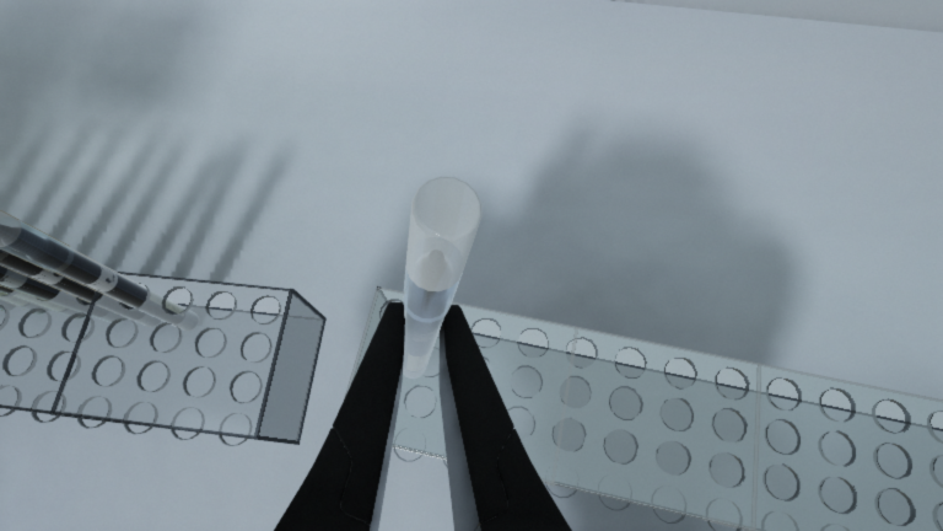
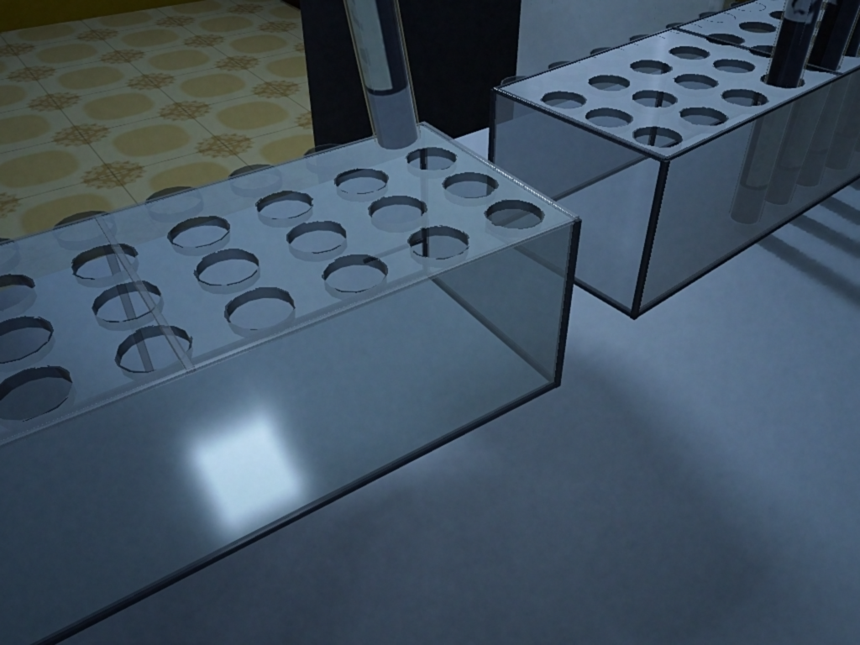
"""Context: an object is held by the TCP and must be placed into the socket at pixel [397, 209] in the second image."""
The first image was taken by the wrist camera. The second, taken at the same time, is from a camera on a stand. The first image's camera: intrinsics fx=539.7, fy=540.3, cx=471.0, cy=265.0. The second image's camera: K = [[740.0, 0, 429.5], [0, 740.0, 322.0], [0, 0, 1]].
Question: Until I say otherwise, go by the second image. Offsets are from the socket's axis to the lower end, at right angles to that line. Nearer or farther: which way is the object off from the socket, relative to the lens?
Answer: Farther
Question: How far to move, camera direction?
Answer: 5.8 mm toward the camera.
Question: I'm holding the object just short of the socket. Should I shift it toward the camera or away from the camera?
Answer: I should shift it toward the camera.
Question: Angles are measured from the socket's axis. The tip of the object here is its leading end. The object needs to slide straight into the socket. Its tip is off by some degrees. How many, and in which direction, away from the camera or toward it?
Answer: 7 degrees, away from the camera.
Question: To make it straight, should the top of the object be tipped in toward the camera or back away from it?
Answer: It should be tipped 7 degrees back away from the camera.
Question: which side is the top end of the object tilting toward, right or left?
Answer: left
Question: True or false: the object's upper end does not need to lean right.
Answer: false
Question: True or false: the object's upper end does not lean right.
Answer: true
